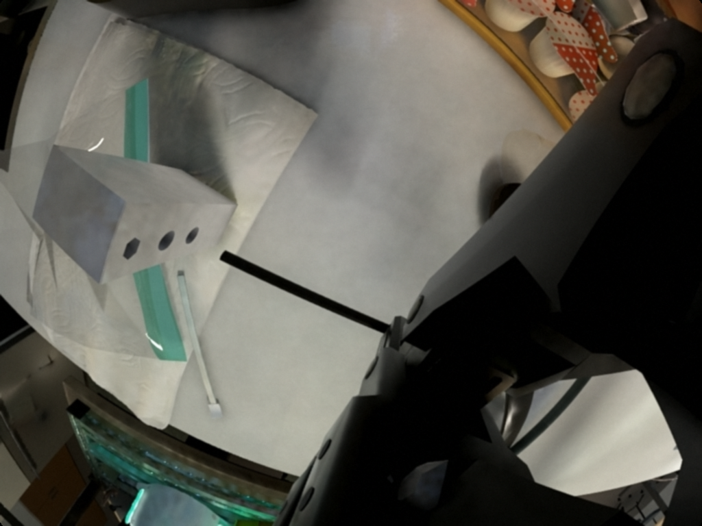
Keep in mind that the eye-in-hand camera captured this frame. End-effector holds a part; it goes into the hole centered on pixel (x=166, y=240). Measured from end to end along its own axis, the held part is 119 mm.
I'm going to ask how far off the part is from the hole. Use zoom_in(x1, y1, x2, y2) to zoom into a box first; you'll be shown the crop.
zoom_in(120, 140, 320, 340)
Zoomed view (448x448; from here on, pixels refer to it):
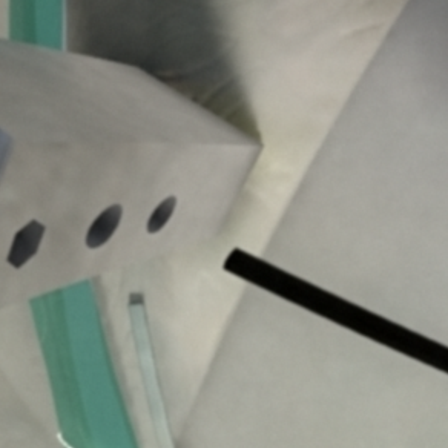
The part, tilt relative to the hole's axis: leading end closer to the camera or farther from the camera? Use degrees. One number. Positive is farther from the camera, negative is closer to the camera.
-1
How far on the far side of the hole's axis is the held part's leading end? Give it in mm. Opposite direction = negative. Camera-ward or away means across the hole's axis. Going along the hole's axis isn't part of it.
-3.0
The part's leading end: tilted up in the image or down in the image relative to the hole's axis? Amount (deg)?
Down, 6°
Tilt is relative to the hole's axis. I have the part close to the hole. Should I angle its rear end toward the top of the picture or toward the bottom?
Bottom
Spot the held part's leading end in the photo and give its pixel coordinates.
(230, 258)
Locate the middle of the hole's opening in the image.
(104, 226)
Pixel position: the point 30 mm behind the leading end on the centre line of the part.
(412, 344)
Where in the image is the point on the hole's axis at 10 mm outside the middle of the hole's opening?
(151, 258)
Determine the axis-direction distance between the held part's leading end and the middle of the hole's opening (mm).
21.9 mm
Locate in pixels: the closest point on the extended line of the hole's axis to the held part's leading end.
(211, 298)
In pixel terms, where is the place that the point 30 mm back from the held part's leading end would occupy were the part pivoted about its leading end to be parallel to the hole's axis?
(403, 363)
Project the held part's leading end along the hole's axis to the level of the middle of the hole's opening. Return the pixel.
(119, 186)
